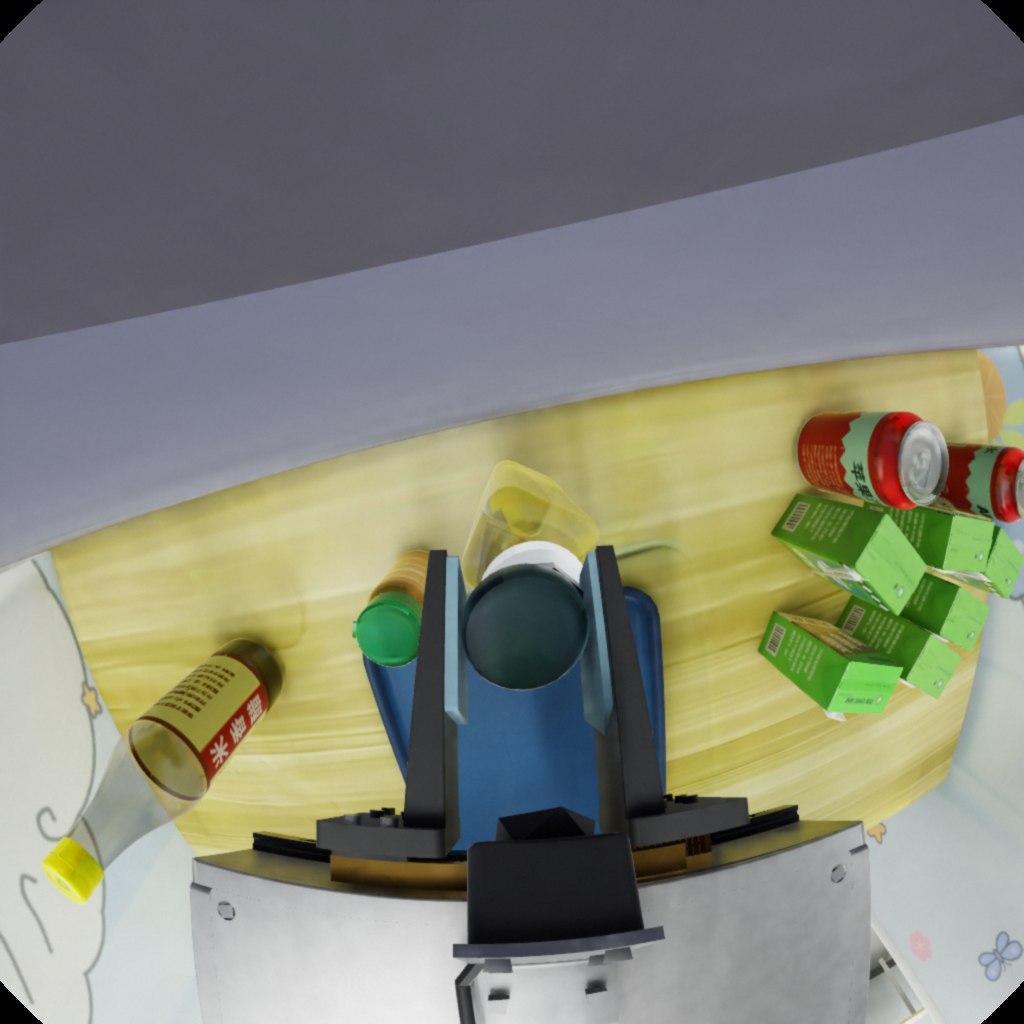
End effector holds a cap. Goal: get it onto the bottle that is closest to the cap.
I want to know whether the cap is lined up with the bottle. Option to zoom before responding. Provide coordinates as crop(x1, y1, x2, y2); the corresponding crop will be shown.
crop(410, 500, 620, 710)
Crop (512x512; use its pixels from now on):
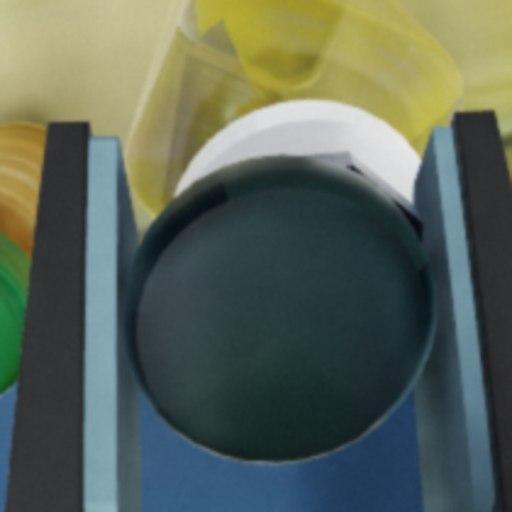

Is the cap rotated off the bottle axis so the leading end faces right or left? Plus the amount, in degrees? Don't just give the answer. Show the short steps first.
Leading end at (277, 301)
10 mm back along its center line: (282, 332)
If it were straight, that would be at (281, 341)
The difference has a component of 2.5 px right
At about 10.26 px/mm, that's 2.5 / 10.26 = 0.2 mm
Its tail end leans asin(0.2 / 10) = 1° that way, so its leading end points left
=> Left, 1°

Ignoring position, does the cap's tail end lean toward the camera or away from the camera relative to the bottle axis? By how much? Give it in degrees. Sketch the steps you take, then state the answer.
If it were straight, the cap would be seen about 23° from end-on
It's seen about 18° from end-on
Its tail end leans 23 - 18 = 5° toward the camera, so its leading end points away from the camera
=> Toward, 5°

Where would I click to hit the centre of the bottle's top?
(312, 279)

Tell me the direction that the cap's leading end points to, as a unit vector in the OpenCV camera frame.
[-0.03, -0.08, 1.00]

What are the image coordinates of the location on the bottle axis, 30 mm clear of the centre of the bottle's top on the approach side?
(338, 410)

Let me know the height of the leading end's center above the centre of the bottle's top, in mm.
4.2 mm

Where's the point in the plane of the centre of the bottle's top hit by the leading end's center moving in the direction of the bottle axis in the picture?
(275, 286)
